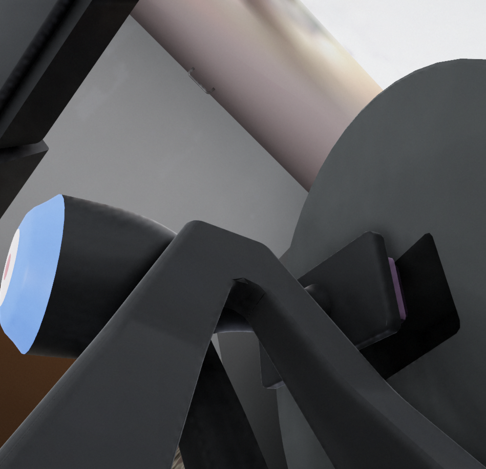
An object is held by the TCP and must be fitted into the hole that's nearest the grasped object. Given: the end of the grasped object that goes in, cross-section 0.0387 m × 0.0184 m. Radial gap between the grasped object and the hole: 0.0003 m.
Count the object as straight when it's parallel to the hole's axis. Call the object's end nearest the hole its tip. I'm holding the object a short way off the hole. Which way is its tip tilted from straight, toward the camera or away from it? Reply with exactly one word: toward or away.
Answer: away
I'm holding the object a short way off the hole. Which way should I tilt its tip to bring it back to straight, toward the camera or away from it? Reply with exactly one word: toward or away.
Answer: toward
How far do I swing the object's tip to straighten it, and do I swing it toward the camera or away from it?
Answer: 9°, toward the camera
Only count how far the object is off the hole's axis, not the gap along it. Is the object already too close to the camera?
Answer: No
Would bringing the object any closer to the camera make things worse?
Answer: No
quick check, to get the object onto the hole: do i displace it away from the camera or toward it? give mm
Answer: toward the camera, 6.5 mm
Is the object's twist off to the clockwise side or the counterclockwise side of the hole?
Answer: clockwise
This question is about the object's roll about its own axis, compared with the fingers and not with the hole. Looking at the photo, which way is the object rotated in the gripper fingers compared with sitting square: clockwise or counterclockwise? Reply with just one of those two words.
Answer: clockwise
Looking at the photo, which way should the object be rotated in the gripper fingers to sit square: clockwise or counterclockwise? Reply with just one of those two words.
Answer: counterclockwise
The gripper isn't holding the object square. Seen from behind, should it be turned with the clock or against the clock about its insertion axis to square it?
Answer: It should be turned against the clock.
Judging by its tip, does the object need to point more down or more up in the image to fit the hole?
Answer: up
